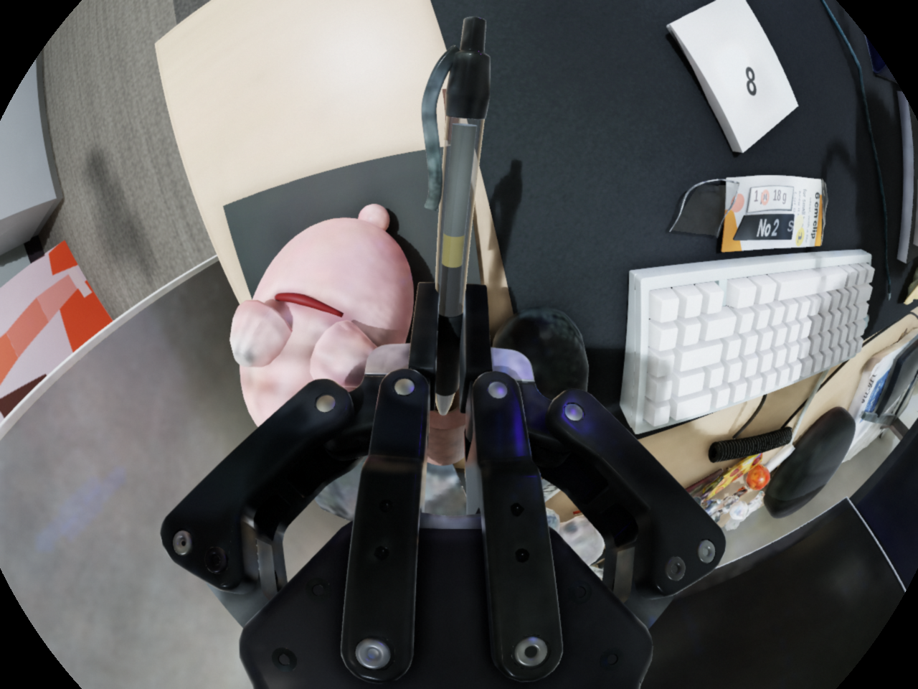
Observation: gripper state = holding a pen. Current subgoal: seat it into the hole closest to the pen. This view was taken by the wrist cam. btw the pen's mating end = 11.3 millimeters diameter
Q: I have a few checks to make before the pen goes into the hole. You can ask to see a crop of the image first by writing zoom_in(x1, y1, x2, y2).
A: zoom_in(380, 330, 540, 490)
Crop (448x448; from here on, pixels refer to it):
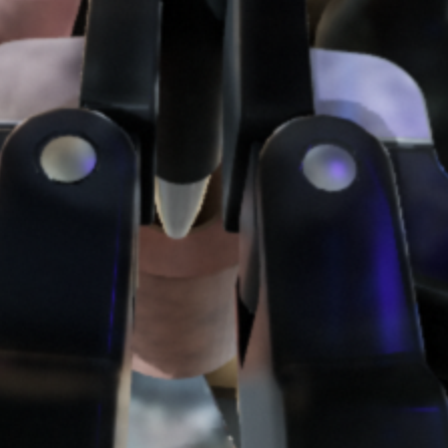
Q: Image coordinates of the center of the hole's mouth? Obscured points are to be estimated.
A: [178, 189]
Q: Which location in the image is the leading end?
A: [176, 229]
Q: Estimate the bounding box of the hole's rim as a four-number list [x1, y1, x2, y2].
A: [131, 151, 225, 230]
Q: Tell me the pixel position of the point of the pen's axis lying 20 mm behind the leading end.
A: [182, 143]
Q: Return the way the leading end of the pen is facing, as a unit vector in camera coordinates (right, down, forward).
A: [-0.08, 0.75, 0.65]
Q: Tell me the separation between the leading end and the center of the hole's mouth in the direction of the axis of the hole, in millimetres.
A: 3
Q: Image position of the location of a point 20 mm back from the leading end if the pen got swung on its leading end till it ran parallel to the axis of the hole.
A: [179, 157]
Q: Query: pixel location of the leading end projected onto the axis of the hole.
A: [178, 179]
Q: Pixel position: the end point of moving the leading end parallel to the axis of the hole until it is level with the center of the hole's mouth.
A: [175, 239]
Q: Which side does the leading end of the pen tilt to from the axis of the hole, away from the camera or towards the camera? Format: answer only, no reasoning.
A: Towards
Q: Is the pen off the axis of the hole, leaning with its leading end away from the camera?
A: No
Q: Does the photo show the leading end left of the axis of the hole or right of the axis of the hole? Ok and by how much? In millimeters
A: 0 mm
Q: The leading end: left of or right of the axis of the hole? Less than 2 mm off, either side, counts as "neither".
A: neither
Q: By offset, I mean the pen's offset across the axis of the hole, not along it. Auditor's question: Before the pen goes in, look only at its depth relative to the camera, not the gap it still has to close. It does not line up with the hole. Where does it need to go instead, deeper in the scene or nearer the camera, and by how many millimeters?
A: Deeper in the scene, 10 mm
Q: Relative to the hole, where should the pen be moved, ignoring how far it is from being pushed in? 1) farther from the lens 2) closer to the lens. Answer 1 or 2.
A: 1
